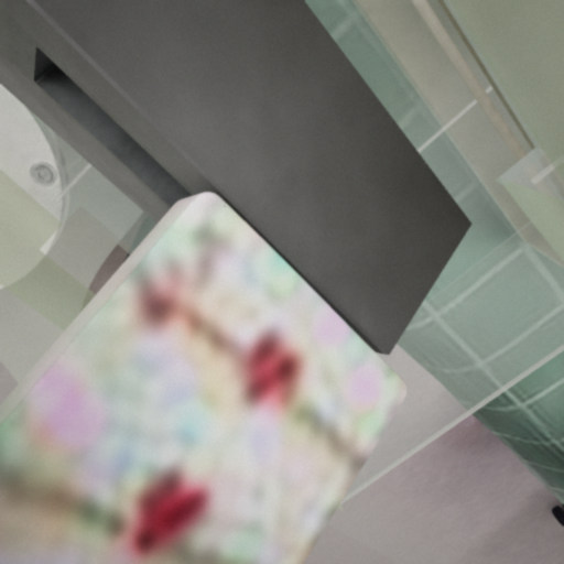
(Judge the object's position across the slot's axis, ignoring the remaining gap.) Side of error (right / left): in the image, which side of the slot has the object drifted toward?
Right
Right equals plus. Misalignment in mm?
31.7 mm
